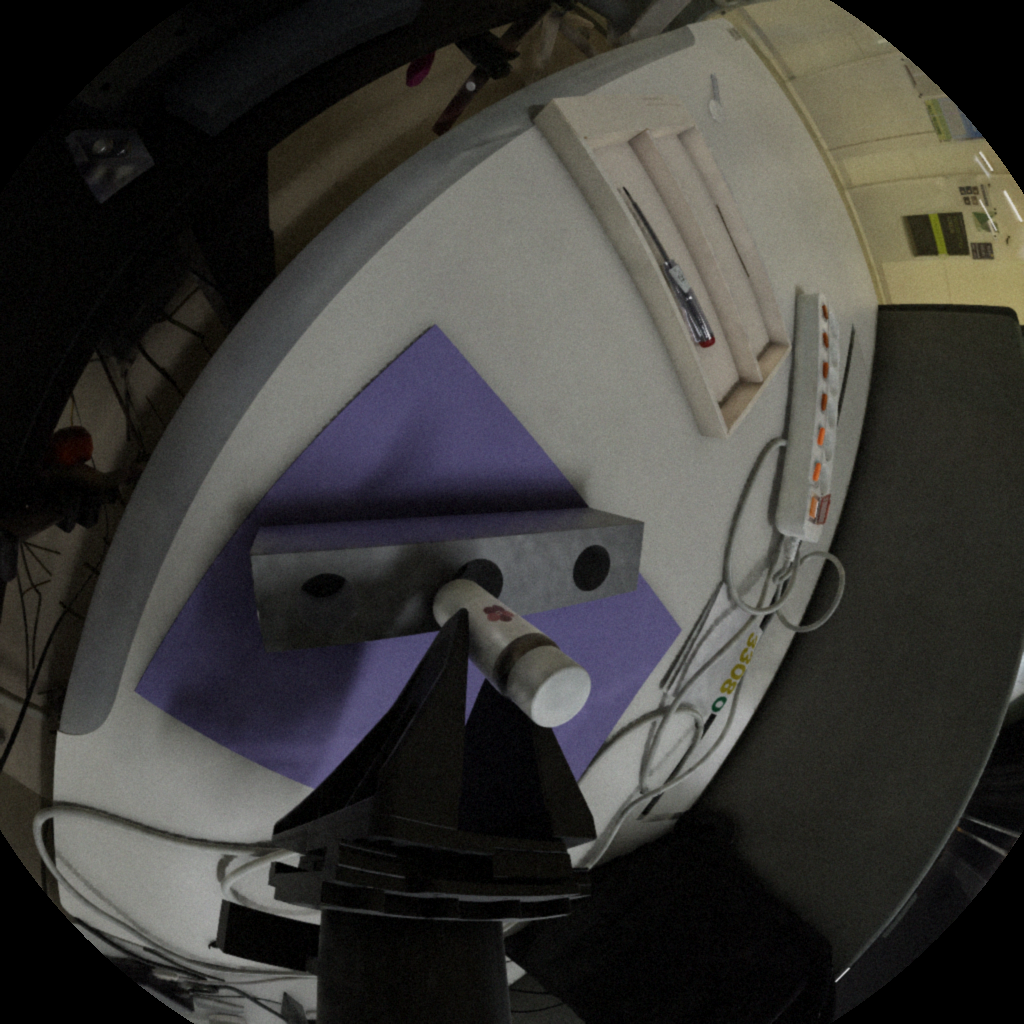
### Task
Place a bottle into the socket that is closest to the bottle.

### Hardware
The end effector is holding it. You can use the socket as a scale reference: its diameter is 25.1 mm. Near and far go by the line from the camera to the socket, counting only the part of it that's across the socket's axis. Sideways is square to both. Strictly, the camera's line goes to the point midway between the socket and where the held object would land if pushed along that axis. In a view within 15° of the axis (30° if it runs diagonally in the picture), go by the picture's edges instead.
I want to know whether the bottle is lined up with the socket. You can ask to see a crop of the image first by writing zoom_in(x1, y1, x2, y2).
zoom_in(380, 500, 600, 720)
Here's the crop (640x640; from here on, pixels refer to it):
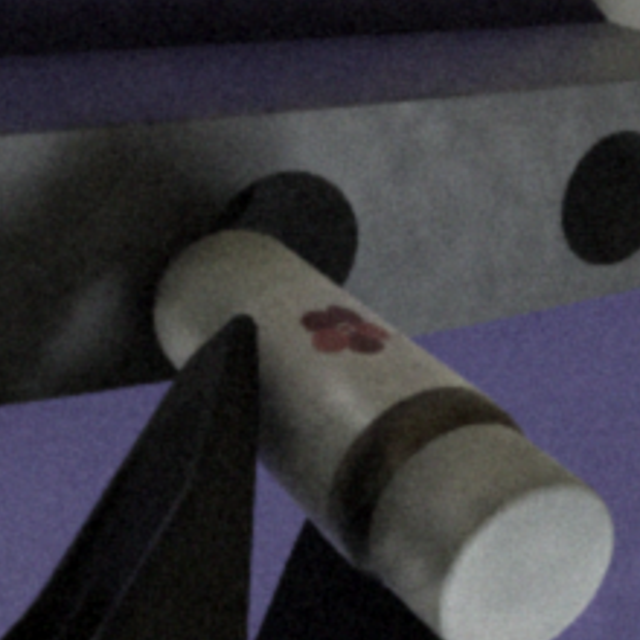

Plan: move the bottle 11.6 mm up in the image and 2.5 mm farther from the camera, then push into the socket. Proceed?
Yes. It's already straight, so go ahead.
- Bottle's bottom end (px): (224, 301)
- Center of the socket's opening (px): (284, 250)
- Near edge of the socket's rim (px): (229, 201)
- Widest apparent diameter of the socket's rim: 166 px
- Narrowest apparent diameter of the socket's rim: 141 px
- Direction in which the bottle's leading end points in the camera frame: [-0.49, -0.17, 0.86]

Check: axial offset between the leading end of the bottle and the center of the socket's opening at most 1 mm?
Yes
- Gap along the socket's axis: 0.7 mm
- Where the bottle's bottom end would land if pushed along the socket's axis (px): (223, 299)
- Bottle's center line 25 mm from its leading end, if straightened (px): (297, 369)
